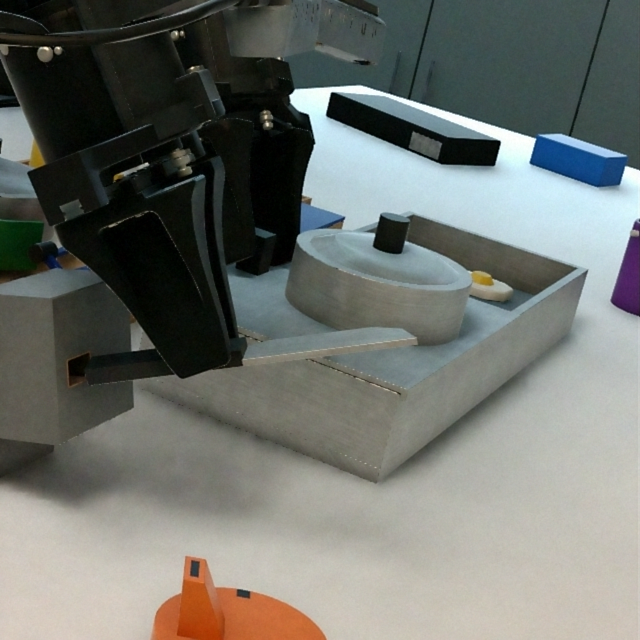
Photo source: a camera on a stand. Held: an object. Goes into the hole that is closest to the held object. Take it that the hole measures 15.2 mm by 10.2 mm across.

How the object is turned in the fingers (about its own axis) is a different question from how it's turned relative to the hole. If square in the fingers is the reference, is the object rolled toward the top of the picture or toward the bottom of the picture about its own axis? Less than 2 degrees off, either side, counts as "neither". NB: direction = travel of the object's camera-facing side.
down
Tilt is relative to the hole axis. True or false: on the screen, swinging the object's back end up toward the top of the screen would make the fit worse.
True
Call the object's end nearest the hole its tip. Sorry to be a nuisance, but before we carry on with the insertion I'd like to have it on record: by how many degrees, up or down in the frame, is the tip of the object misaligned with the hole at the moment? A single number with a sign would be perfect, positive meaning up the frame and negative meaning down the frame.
-12°
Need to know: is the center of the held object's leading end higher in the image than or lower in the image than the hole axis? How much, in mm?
lower, 0.3 mm
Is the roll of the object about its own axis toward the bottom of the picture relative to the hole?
yes
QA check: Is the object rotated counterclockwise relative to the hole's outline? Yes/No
Yes
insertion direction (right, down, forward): [-0.92, -0.07, 0.39]
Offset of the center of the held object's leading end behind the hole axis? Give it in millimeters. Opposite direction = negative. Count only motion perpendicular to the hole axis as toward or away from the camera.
-2.2
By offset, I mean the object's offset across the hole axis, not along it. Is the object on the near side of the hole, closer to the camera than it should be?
Yes
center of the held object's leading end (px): [89, 371]
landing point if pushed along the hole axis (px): [76, 369]
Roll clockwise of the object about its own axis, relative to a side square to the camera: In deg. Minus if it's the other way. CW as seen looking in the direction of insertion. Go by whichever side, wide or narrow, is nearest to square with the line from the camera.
-24
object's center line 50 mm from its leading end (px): [214, 355]
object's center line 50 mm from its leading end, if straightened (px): [204, 382]
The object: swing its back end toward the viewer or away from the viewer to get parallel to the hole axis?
toward
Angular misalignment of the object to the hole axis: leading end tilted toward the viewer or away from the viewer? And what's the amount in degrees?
toward, 12 degrees
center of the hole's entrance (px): [79, 369]
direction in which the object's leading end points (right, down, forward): [-0.98, 0.13, 0.18]
